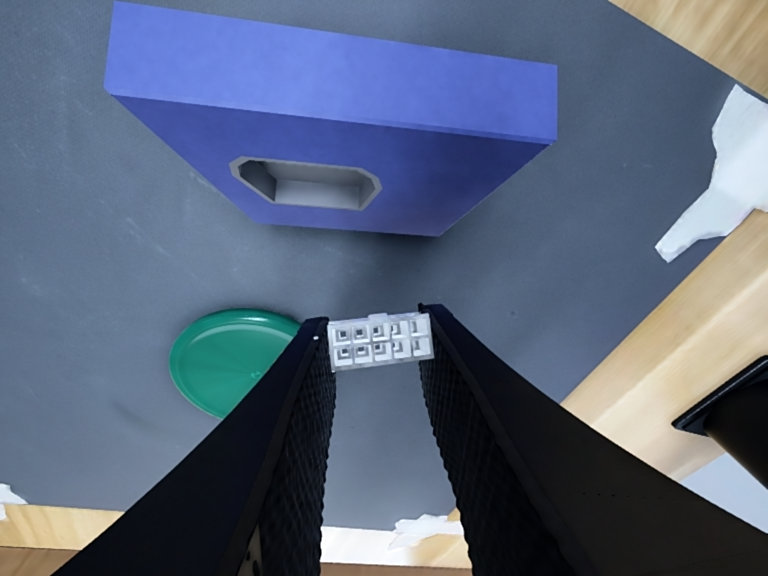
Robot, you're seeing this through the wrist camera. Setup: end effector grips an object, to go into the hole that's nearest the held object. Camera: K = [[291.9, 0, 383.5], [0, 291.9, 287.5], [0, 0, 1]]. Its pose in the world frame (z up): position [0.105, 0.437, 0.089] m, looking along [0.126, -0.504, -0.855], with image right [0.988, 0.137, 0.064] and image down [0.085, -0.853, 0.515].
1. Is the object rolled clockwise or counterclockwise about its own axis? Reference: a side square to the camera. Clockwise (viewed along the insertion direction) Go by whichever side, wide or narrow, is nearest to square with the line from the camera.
clockwise

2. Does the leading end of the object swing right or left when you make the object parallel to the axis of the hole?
right

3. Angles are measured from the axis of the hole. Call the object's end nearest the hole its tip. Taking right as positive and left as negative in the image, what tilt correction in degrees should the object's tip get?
8.4°

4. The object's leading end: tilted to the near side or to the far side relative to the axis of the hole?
far side

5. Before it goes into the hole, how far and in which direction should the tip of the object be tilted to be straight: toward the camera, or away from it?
3.8° toward the camera

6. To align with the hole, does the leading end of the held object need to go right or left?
left

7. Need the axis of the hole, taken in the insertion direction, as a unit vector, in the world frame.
[-0.03, 0.82, -0.57]

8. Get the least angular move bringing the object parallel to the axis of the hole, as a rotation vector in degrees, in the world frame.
[4, -5, -7]

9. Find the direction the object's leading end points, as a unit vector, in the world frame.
[-0.18, 0.77, -0.61]

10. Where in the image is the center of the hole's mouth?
(311, 188)

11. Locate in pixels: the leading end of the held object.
(374, 315)

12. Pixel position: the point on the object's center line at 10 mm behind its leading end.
(378, 354)

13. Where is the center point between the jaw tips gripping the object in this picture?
(375, 337)

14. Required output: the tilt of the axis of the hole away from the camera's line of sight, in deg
68.4°

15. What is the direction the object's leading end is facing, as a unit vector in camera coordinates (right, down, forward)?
[-0.11, -0.99, 0.11]

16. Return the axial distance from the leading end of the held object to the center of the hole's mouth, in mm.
32.2 mm

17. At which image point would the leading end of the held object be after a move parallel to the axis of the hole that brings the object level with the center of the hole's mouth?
(380, 193)

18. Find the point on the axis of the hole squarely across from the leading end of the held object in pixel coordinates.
(303, 312)
